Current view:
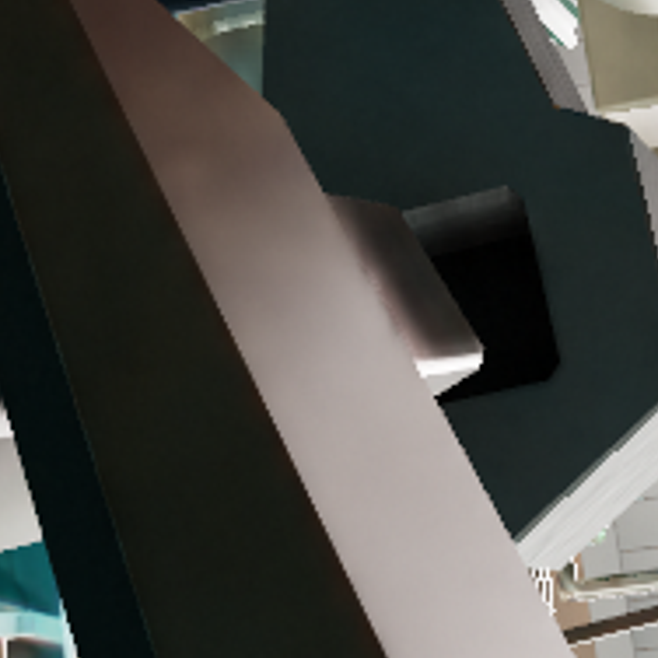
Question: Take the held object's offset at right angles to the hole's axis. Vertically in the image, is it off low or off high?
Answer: Low

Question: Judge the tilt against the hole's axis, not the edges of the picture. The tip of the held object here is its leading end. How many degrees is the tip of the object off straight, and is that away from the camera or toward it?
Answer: 5°, away from the camera

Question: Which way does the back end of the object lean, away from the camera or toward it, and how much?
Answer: Toward the camera, 5 degrees.

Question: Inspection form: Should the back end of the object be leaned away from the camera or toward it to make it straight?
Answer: The back end should be leaned 5° away from the camera.

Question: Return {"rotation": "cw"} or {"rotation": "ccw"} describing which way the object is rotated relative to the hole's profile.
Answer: {"rotation": "ccw"}

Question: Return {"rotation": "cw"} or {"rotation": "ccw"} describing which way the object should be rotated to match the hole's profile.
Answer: {"rotation": "cw"}

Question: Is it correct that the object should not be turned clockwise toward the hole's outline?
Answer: No

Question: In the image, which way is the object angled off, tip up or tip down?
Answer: Tip up

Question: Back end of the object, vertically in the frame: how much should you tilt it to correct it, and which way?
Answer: 5°, up

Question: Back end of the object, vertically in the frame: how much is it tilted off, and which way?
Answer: 5°, down

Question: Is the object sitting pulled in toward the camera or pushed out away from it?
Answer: Pushed out away from the camera, 2.9 mm.

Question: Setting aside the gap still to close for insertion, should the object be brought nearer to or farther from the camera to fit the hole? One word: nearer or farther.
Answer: nearer

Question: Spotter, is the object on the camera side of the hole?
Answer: No
